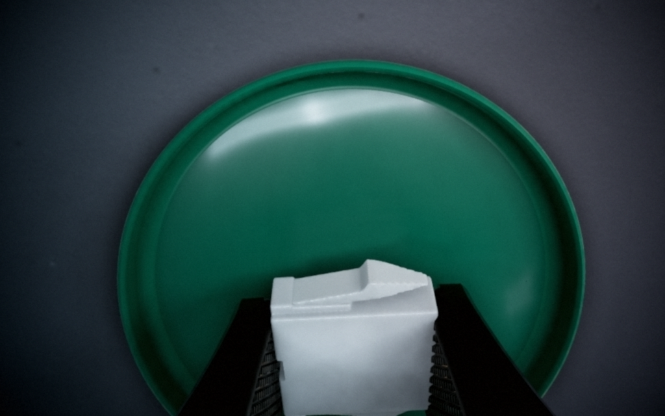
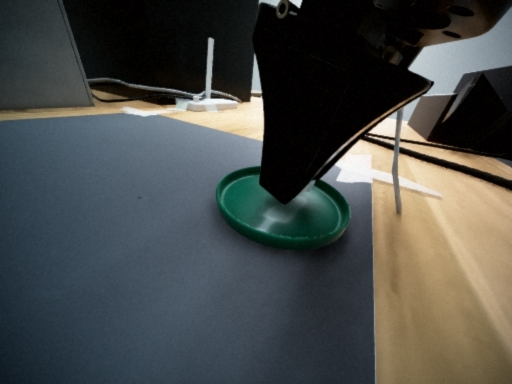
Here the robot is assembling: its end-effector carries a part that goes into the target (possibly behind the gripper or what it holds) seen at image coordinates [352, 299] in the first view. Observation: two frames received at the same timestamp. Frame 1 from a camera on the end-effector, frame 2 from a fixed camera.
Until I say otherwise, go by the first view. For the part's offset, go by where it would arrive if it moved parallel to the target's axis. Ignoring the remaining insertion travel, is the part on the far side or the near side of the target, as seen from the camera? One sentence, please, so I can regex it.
It is on the far side.
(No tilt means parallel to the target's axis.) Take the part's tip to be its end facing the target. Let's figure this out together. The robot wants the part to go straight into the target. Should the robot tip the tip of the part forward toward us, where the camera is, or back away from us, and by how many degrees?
Back away from us, 14 degrees.
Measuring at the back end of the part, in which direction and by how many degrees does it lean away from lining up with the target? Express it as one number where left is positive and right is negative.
+2°
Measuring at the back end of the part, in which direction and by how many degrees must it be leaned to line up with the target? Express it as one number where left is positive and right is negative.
-2°
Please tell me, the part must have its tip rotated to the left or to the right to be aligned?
To the left.
